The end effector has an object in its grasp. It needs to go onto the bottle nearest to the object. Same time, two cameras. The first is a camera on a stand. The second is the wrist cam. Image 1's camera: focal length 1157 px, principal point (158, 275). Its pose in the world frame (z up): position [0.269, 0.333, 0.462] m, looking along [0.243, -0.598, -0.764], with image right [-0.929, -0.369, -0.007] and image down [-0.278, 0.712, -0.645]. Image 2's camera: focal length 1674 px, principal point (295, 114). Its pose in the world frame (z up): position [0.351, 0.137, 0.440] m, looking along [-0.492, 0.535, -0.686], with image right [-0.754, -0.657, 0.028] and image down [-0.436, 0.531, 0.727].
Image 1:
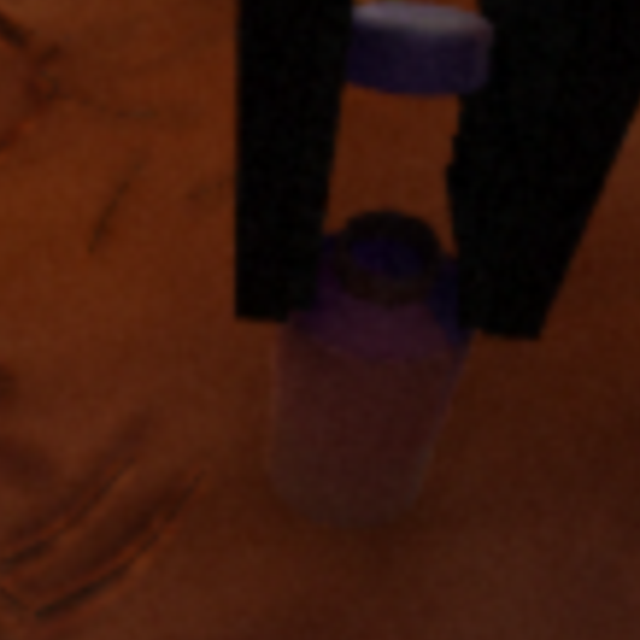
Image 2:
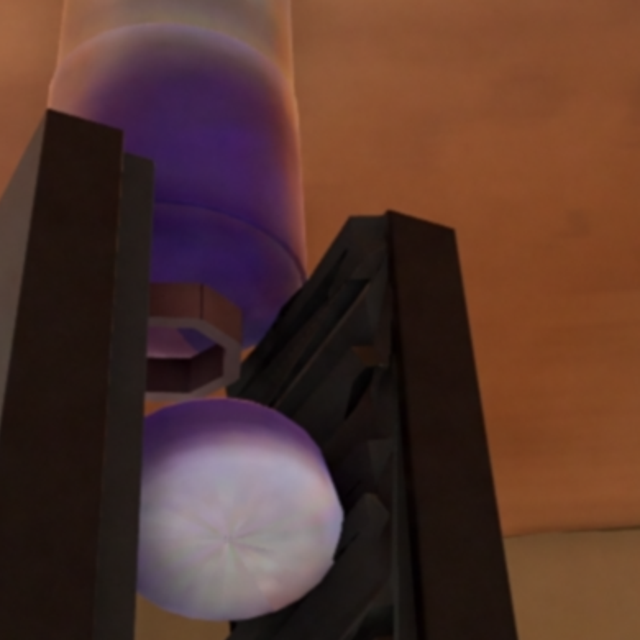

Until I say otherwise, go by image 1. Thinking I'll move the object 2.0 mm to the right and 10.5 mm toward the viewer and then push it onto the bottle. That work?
Not yet. Swing the object's back end 4.2 degrees to the right and 22.4 degrees toward the viewer, pivoting on its leading end. Then make that move, and push it straight on.
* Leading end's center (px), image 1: (407, 78)
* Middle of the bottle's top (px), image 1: (389, 247)
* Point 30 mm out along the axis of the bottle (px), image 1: (431, 54)
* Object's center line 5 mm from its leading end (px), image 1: (413, 36)
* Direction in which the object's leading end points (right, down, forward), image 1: [-0.03, 0.89, 0.46]
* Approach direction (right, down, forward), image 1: [0.01, 0.65, 0.76]
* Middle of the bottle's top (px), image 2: (167, 360)
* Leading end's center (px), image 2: (213, 479)
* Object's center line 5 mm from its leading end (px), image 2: (222, 521)
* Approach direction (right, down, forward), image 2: [-0.03, -0.73, 0.69]
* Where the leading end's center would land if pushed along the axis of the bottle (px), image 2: (214, 291)
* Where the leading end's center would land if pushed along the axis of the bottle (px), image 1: (386, 185)

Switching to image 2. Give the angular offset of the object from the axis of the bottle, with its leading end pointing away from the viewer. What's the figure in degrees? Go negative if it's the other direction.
21.4

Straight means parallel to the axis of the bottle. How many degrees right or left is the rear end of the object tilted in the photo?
8.0° right.

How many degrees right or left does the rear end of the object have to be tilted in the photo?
8.0° left.
